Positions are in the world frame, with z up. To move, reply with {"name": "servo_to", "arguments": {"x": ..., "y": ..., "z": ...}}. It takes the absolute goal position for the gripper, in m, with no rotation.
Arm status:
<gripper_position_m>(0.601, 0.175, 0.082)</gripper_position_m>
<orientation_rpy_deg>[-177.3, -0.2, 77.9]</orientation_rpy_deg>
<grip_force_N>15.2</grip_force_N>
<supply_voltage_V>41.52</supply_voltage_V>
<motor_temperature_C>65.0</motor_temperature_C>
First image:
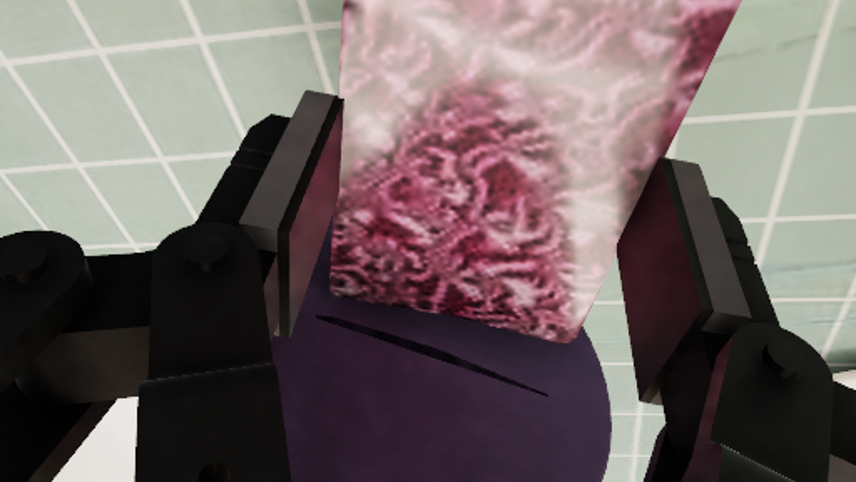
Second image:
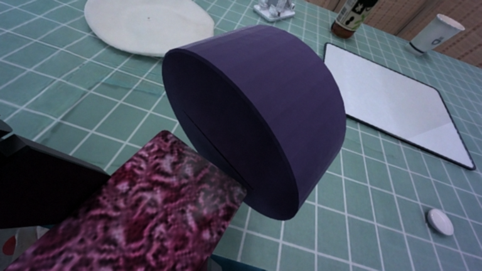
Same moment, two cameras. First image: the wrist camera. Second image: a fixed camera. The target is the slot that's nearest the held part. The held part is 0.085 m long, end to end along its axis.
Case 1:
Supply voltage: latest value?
41.52 V
